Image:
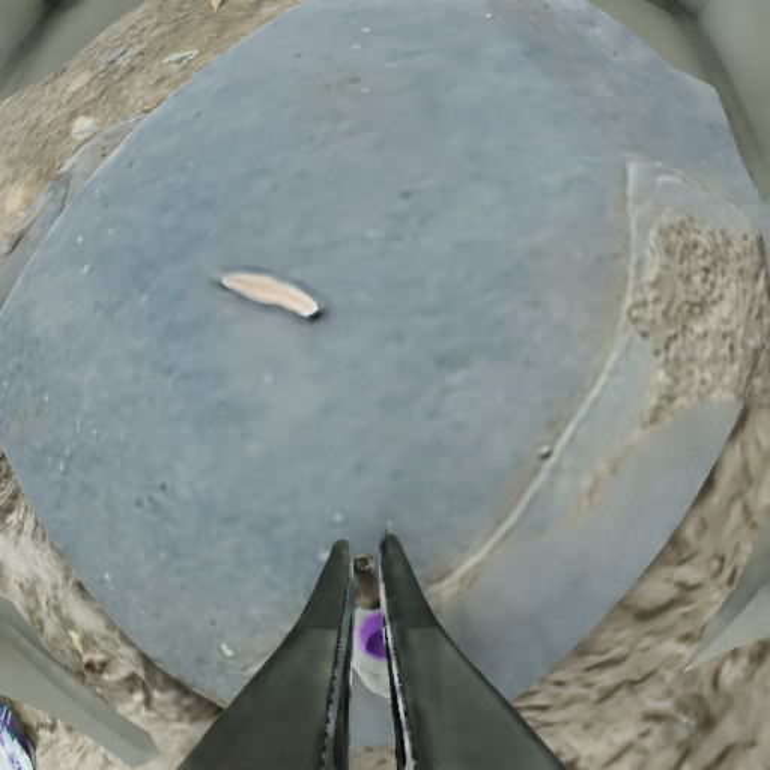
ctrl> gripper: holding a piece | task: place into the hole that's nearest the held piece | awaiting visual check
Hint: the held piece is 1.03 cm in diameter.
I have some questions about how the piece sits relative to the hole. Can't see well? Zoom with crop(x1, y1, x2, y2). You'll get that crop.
crop(290, 540, 450, 700)
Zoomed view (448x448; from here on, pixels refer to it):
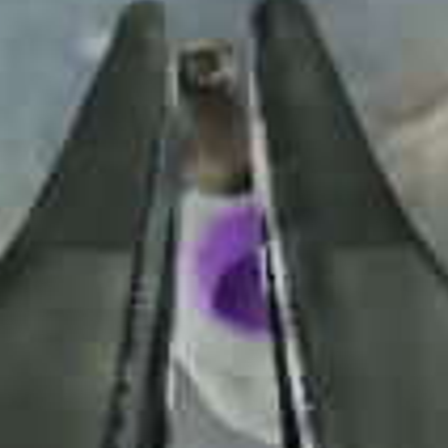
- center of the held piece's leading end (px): [232, 164]
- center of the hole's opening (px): [265, 267]
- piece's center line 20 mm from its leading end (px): [206, 71]
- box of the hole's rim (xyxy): [195, 206, 335, 329]
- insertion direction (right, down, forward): [0.11, 0.84, 0.54]
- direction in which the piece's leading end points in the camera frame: [0.10, 0.84, 0.53]
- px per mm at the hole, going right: 8.9
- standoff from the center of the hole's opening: 11.9 mm
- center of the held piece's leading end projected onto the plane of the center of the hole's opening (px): [246, 207]
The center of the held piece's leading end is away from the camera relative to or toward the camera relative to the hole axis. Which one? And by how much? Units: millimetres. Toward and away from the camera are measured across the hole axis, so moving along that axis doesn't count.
away, 8.3 mm
